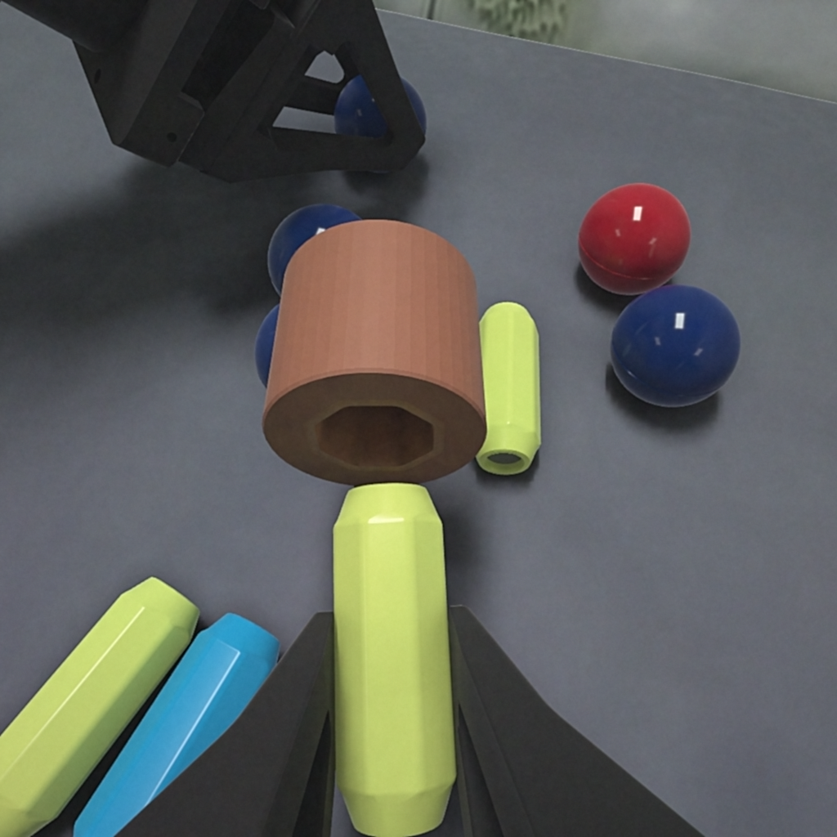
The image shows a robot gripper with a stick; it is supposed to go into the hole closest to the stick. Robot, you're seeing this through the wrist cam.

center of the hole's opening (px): (375, 438)
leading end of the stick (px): (387, 489)
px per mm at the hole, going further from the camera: 3.1
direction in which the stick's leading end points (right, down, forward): [-0.05, -0.96, 0.27]
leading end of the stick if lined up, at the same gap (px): (374, 465)
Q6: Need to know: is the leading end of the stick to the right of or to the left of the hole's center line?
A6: right
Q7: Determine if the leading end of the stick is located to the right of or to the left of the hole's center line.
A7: right
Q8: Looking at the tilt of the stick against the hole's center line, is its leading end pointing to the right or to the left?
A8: left
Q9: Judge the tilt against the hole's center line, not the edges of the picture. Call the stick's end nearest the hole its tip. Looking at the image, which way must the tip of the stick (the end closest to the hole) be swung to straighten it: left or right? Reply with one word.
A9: right
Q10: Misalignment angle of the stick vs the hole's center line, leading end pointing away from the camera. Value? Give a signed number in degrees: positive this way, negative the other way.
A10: -17
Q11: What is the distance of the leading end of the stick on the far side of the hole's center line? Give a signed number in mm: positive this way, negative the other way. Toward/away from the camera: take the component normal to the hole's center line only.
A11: +8.8
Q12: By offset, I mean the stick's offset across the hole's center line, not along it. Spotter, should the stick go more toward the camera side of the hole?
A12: Yes
